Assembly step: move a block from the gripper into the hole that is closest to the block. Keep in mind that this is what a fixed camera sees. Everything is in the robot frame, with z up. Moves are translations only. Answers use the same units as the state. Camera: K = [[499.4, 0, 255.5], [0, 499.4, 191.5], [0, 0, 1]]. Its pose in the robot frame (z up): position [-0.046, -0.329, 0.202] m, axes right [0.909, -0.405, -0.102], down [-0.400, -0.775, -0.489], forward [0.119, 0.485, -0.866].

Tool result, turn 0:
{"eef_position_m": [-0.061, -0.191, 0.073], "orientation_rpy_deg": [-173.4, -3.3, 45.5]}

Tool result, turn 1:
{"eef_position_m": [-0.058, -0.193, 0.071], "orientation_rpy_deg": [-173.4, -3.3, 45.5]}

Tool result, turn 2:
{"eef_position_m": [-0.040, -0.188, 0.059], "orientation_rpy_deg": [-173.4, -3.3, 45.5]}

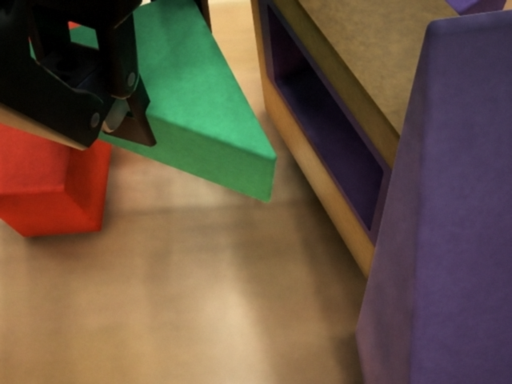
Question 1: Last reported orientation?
[-173.4, -3.3, 45.5]
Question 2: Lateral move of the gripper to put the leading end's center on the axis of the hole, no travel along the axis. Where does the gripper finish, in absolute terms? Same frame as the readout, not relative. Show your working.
Now at [-0.040, -0.188, 0.059]
Move by [0.000, -0.026, 0.004]
x: -0.040 + 0.000 = -0.040
y: -0.188 - 0.026 = -0.214
z: 0.059 + 0.004 = 0.063
Answer: [-0.040, -0.214, 0.063]
